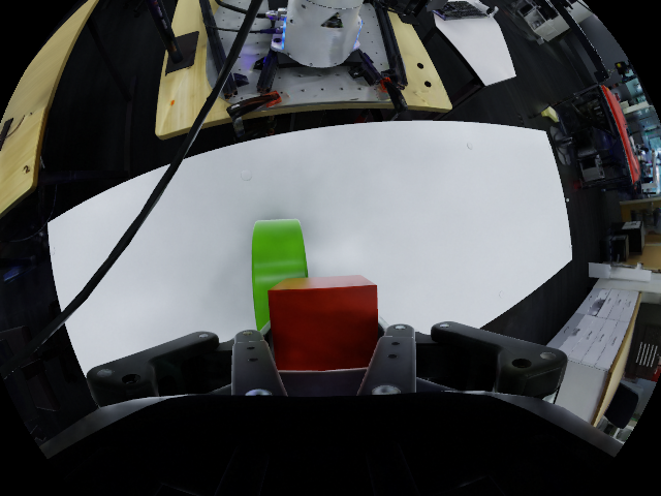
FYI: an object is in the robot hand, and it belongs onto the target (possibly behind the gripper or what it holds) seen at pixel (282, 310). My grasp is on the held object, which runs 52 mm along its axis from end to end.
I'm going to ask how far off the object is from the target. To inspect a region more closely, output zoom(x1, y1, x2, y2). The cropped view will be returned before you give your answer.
zoom(220, 220, 440, 440)
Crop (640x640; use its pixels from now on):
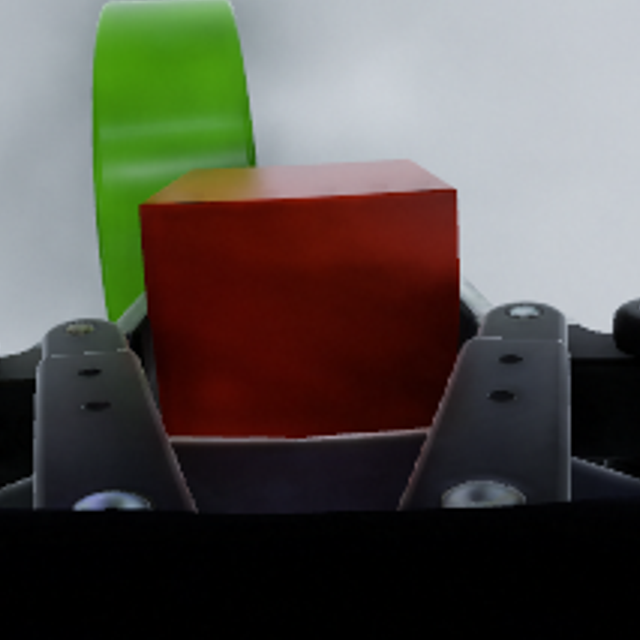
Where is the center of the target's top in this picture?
(183, 263)
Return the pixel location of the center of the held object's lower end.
(305, 272)
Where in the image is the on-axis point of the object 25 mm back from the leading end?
(304, 302)
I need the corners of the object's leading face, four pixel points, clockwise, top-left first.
(189, 169), (410, 158), (416, 364), (205, 375)
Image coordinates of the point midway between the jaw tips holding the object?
(306, 314)
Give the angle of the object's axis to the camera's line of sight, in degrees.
14
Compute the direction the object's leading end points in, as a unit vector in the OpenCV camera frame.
[-0.02, 0.02, 1.00]
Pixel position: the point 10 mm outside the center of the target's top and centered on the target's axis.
(183, 274)
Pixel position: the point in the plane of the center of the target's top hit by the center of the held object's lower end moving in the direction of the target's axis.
(297, 261)
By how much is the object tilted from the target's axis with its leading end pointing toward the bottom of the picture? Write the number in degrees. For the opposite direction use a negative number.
0
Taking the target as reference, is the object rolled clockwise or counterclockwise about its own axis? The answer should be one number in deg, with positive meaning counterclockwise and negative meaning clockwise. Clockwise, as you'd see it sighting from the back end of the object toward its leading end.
-1
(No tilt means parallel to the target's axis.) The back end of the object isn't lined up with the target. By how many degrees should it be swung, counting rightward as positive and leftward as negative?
+11°
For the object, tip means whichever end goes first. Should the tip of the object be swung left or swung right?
It should be swung left.
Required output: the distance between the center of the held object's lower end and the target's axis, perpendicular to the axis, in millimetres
27.9
